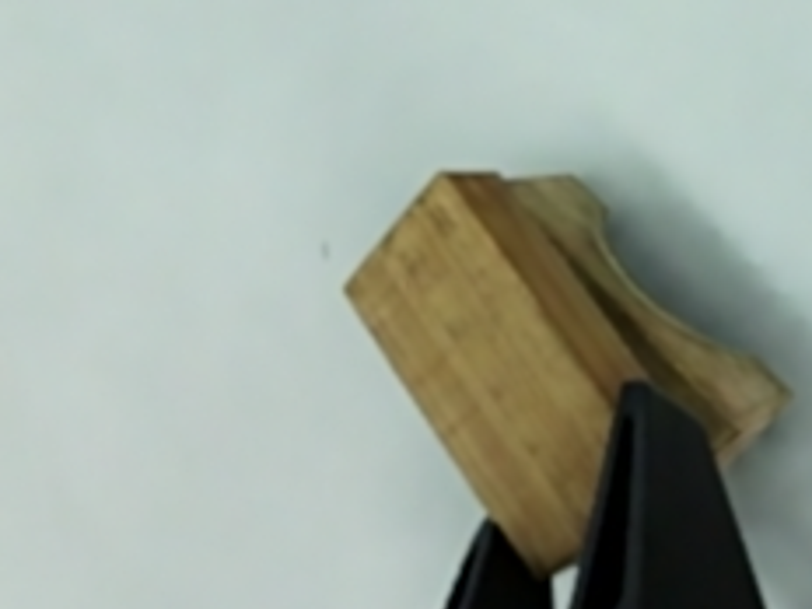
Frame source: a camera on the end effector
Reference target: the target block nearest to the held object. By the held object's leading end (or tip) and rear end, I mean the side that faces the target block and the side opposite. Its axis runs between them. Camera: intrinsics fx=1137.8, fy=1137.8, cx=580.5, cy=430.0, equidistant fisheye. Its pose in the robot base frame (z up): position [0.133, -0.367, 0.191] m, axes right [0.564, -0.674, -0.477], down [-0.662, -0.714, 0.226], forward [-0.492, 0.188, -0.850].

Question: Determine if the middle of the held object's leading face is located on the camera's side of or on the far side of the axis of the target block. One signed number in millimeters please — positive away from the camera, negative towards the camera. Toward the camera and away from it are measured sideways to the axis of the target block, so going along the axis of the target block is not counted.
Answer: -0.1

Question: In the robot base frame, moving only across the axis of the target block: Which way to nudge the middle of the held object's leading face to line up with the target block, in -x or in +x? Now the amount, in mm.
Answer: 0.2 mm -x

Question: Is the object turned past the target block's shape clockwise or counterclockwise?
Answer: clockwise

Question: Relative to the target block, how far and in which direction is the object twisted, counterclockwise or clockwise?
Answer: It's twisted 7° clockwise.

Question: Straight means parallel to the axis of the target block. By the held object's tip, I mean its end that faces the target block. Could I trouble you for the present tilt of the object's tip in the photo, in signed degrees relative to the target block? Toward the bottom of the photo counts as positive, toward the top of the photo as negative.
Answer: +4°

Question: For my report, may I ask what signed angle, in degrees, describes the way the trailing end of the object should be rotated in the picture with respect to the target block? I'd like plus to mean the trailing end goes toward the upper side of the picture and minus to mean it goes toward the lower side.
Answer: -4°

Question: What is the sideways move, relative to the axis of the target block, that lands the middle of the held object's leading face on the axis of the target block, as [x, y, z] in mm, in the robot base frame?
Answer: [-0.2, -0.1, 0.0]

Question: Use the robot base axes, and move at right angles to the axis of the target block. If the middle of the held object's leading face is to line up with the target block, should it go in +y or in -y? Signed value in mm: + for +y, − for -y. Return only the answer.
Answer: -0.1

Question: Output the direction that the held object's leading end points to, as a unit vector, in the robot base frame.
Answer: [0.01, -0.08, -1.00]

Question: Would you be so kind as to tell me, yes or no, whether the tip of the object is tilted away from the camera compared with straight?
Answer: No
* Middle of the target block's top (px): (560, 360)
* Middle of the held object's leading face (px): (543, 364)
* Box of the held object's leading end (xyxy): [399, 167, 713, 562]
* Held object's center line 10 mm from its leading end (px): (507, 372)
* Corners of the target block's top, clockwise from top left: (489, 174), (743, 430), (632, 547), (402, 299)
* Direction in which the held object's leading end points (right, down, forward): [0.54, -0.17, 0.83]
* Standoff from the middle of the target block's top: 5.8 mm
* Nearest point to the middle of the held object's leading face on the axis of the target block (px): (543, 366)
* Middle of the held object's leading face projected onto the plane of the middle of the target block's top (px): (561, 358)
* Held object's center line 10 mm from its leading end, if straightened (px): (511, 376)
